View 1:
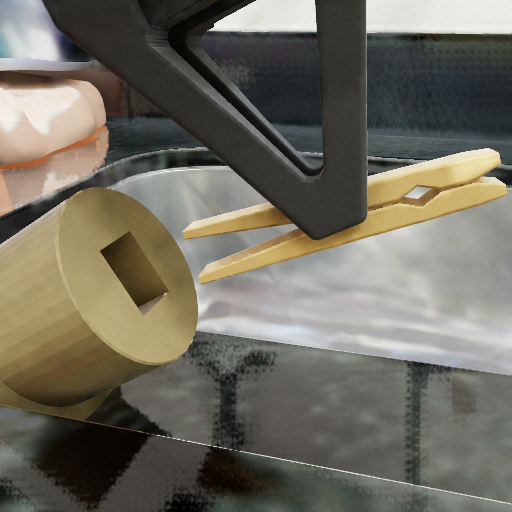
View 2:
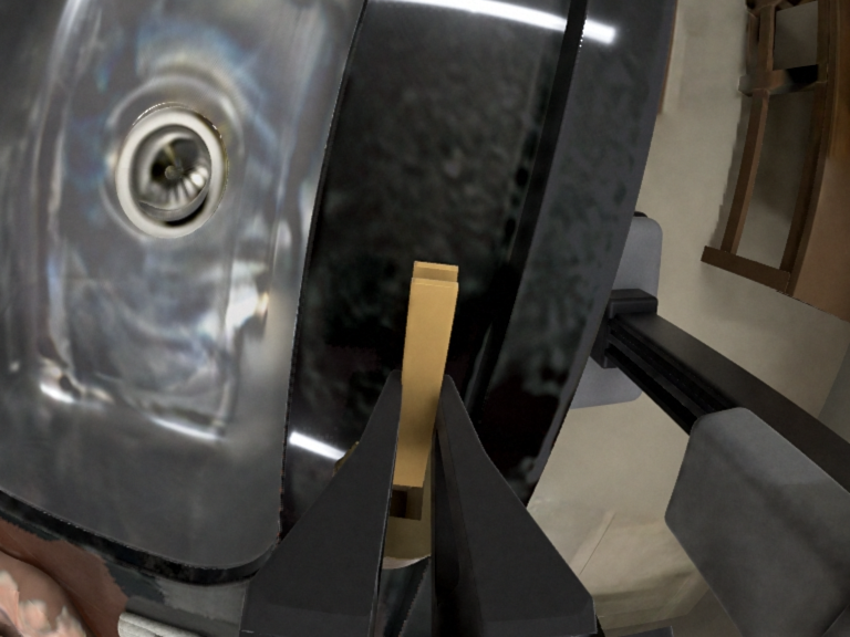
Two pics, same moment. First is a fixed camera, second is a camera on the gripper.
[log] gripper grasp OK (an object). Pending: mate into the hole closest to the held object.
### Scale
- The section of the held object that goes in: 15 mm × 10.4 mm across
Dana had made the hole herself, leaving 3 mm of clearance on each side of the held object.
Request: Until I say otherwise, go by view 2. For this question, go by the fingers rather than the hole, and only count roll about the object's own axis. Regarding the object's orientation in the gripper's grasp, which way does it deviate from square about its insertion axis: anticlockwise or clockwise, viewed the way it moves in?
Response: Clockwise
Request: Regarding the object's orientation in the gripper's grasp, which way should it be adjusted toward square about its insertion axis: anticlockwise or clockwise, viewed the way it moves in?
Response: Anticlockwise
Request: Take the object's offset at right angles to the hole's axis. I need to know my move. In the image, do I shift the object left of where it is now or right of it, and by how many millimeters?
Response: Right of it, 2 mm
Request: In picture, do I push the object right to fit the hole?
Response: Yes
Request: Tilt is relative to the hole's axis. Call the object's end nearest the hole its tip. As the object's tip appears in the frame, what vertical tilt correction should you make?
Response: Tip tilted up
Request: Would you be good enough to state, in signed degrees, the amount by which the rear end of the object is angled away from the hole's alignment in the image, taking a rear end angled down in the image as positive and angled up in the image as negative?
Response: -15°
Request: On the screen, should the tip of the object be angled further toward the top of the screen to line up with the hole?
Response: Yes
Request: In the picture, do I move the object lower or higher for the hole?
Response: Move it lower in the picture.
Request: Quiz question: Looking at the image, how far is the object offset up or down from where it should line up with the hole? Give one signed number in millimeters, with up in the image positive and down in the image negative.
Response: +4 mm
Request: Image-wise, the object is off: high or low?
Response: High
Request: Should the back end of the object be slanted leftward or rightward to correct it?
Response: It should be slanted rightward.
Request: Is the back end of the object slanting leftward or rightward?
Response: It slants leftward.
